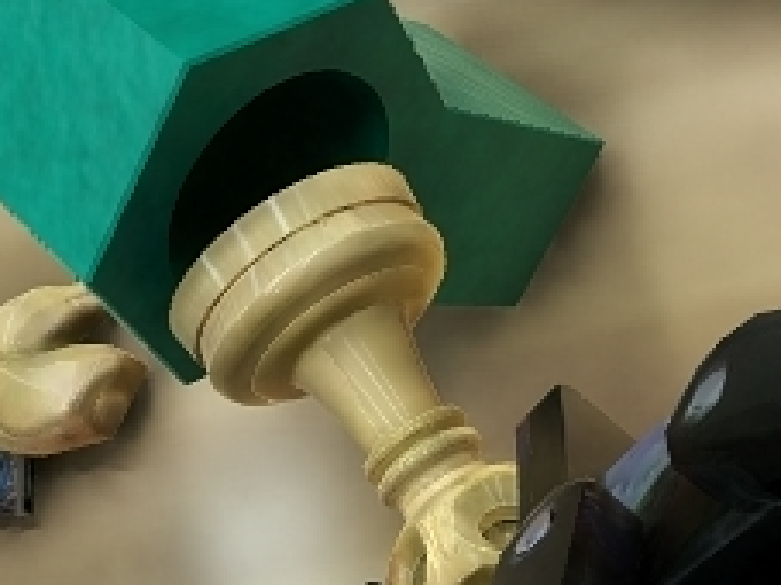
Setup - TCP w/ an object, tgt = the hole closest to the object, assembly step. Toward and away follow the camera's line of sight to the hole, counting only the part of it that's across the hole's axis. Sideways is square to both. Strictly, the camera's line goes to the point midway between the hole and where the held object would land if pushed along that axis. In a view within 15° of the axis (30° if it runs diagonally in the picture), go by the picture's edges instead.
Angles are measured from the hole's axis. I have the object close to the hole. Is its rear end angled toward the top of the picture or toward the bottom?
Bottom

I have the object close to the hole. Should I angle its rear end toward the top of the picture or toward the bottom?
Top

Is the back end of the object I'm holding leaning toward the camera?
No.

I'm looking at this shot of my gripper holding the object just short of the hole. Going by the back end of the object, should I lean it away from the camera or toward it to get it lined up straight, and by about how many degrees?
Toward the camera, 10.1°
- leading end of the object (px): x=290, y=258
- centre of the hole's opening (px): x=282, y=194
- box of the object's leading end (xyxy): [168, 162, 406, 346]
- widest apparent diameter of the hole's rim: 279 px
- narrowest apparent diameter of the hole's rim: 169 px
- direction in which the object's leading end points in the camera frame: [-0.50, -0.72, 0.48]
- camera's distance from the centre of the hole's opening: 19.7 cm
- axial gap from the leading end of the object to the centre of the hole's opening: 5 mm
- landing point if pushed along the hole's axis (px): x=262, y=234
